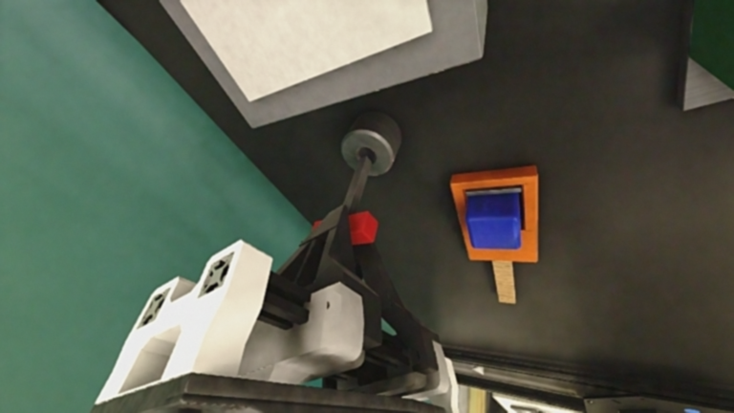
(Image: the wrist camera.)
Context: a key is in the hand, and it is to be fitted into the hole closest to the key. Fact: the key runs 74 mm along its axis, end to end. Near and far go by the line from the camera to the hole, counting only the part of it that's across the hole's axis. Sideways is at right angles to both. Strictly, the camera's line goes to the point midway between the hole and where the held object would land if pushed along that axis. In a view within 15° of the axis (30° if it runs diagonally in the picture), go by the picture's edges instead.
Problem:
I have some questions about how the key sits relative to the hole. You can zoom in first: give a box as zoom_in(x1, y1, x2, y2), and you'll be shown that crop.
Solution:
zoom_in(330, 120, 430, 220)
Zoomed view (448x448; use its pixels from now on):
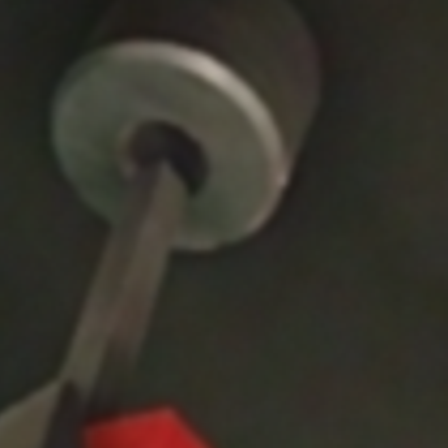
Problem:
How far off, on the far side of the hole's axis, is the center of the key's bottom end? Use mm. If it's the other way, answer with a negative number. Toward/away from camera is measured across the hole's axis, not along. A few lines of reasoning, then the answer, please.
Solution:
Leading end at (160, 179), hole at (161, 159)
Gap along the axis ≈ 4.6 mm
Pushed straight in, it lands at (168, 164)
Its miss has a component of 1.2 px away from the camera
Scale that way ≈ 4.33 px/mm
Offset = 1.2 / 4.33 = 0.3 mm
Answer: 0.3
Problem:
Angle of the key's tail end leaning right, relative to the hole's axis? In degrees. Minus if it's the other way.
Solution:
7
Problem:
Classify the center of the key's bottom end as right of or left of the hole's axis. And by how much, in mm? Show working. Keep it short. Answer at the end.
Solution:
Leading end at (160, 179), hole at (161, 159)
Gap along the axis ≈ 4.6 mm
Pushed straight in, it lands at (168, 164)
Its miss has a component of 8.8 px right
Scale that way ≈ 5.65 px/mm
Offset = 8.8 / 5.65 = 1.6 mm
Answer: right, 1.6 mm
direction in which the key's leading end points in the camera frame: [0.22, -0.79, 0.57]
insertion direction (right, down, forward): [0.31, -0.71, 0.63]
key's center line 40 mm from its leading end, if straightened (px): (78, 336)
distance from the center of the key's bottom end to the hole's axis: 1.6 mm
